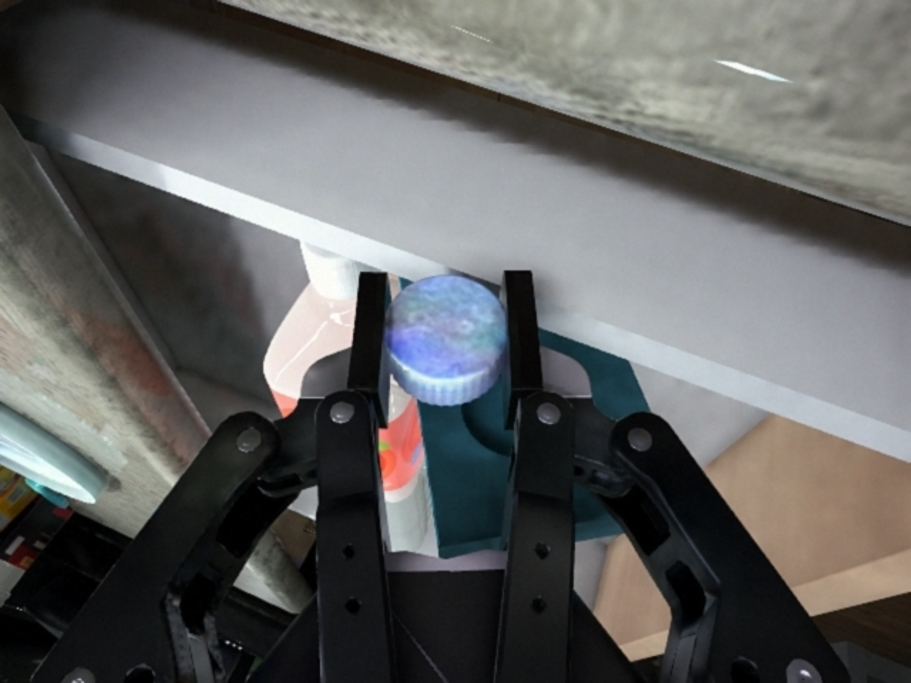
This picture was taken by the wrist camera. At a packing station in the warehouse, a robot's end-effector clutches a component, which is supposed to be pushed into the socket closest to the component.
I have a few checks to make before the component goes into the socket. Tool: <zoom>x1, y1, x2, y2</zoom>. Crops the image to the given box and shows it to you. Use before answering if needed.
<zoom>200, 150, 600, 550</zoom>
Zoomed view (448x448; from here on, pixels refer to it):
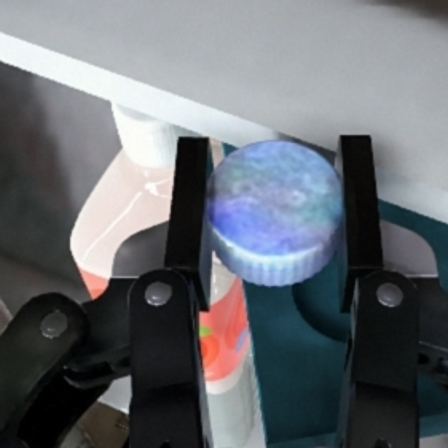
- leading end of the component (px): (274, 225)
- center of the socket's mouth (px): (354, 285)
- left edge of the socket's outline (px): (291, 282)
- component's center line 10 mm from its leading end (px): (274, 205)
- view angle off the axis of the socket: 31 degrees
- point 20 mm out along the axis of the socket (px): (360, 245)
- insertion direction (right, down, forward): [0.01, 0.60, 0.80]
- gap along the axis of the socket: 24 mm
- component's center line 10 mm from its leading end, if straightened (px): (273, 200)
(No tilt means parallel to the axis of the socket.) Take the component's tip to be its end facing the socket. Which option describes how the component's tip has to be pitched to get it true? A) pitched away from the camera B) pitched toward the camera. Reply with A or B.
B
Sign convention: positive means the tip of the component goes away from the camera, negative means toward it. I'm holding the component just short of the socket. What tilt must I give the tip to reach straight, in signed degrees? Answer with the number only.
-7
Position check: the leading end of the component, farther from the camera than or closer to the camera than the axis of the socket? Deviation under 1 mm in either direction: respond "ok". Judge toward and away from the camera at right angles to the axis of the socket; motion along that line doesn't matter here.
farther
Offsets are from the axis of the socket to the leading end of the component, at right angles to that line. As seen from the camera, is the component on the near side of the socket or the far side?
far
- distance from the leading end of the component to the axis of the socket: 21 mm
